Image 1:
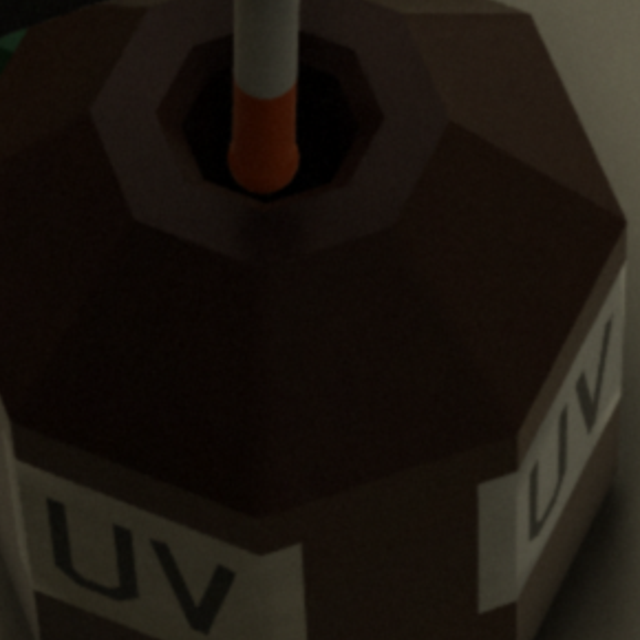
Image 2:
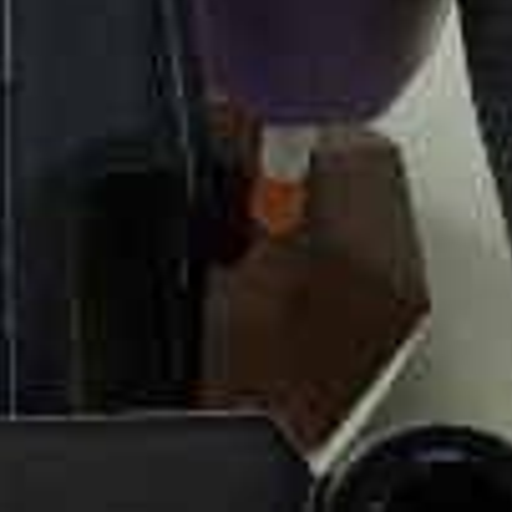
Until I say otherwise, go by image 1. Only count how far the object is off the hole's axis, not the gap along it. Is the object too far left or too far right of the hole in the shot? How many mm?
Left, 0.7 mm
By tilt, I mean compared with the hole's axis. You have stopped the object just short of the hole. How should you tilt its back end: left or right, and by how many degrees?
Left, 2.7°
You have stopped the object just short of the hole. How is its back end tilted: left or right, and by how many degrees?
Right, 2.7°
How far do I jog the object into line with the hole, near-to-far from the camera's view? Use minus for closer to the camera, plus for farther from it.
+6.4 mm
